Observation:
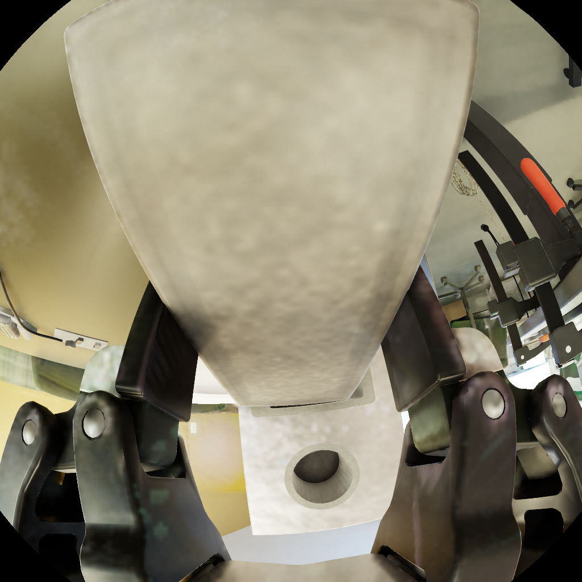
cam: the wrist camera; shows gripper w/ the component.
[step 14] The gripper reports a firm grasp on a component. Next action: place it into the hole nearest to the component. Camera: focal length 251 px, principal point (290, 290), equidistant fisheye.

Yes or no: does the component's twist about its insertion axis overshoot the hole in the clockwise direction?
Yes

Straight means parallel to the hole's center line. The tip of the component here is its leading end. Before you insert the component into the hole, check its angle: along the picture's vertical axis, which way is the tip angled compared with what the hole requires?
Down

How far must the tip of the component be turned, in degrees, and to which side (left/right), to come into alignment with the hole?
2 degrees, left

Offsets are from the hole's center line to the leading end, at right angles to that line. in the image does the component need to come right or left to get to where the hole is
right

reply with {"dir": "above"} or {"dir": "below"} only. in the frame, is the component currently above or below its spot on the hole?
{"dir": "below"}

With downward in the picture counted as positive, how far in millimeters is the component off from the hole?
+1.3 mm

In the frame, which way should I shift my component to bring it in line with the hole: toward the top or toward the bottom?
top
